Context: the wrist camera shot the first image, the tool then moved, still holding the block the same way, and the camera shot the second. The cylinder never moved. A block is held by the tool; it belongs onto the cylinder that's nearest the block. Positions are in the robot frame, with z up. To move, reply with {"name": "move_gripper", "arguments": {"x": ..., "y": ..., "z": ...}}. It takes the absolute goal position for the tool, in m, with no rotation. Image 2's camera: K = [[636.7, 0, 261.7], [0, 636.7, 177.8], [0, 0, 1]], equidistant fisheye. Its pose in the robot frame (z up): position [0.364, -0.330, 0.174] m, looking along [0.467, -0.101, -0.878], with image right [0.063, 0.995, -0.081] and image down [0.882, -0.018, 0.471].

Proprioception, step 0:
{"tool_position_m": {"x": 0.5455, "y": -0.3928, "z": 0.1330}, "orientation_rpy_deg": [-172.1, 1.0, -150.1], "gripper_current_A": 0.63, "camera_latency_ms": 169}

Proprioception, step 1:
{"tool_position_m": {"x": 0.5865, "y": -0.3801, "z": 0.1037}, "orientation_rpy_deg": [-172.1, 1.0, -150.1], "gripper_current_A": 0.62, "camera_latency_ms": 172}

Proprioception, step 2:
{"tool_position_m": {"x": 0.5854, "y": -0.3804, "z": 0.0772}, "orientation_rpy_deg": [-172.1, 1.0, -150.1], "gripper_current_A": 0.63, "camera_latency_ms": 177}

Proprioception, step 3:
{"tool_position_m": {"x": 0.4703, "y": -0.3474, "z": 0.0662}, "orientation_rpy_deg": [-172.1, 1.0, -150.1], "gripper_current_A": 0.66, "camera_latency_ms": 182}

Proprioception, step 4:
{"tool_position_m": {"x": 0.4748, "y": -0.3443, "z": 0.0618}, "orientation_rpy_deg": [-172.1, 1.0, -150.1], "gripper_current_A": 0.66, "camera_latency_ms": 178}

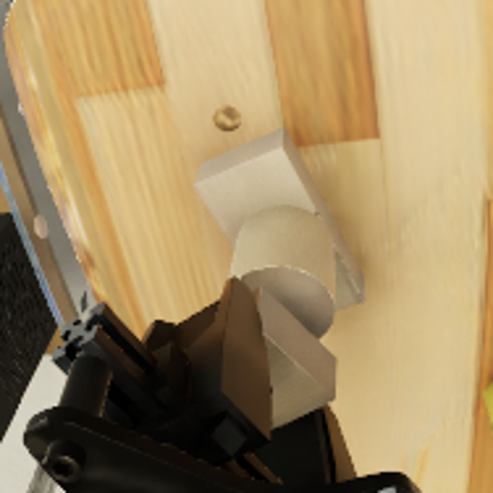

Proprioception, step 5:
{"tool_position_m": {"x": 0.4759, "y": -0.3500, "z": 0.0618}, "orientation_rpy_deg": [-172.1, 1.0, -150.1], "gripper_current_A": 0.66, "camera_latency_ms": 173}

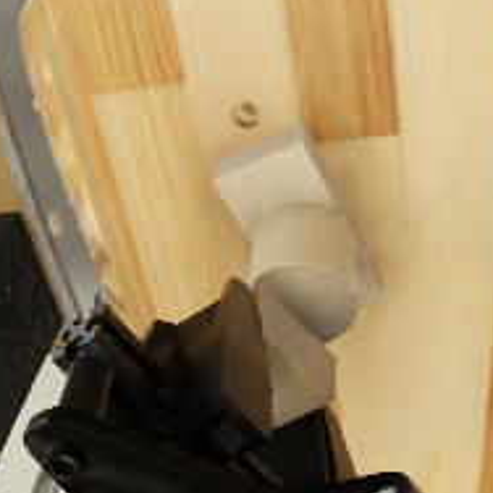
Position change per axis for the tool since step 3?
{"x": 0.0056, "y": -0.0026, "z": -0.0044}
